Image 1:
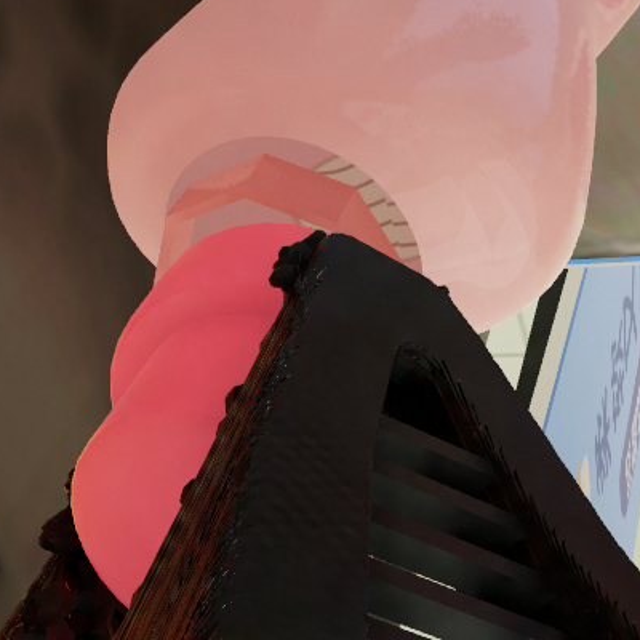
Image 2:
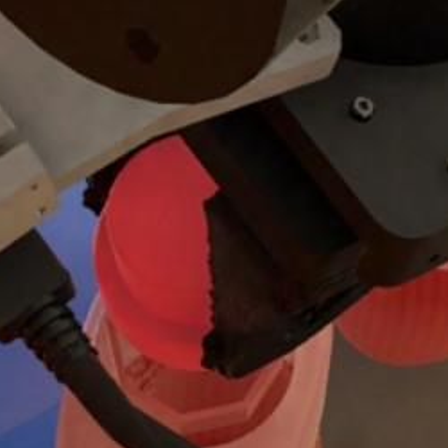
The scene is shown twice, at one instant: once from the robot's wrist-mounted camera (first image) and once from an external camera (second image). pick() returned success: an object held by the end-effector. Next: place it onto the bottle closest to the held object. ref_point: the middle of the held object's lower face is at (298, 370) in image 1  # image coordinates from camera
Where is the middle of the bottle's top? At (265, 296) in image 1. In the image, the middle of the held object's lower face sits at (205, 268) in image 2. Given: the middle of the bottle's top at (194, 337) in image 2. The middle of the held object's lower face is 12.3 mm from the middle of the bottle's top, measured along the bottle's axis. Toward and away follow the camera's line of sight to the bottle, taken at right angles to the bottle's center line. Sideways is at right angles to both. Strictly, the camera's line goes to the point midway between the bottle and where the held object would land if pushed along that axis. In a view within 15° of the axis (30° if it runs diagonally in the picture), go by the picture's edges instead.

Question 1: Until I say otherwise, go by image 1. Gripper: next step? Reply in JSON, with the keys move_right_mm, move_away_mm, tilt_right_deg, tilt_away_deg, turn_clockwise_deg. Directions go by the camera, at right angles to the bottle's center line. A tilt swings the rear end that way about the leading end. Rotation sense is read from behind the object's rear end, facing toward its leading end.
{"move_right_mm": -7.3, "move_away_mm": 4.2, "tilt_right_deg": 2, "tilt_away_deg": 5, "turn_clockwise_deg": 0}

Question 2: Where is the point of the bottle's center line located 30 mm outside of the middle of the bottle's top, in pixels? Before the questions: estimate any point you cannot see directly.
(161, 479)

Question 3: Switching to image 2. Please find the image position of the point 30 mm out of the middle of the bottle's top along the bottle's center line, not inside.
(195, 283)

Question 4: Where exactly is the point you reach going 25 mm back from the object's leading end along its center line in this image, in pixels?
(192, 215)

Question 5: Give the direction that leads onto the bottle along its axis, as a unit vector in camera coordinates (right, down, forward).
[0.00, 0.34, 0.94]

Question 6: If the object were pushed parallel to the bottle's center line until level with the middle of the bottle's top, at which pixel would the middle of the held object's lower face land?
(205, 291)

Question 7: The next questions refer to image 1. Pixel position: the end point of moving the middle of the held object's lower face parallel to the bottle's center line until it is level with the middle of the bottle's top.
(331, 302)

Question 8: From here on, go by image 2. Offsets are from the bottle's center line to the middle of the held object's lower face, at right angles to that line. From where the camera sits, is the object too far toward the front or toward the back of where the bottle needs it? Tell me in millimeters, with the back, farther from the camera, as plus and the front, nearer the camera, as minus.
+8.3 mm

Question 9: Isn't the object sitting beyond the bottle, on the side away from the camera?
Yes
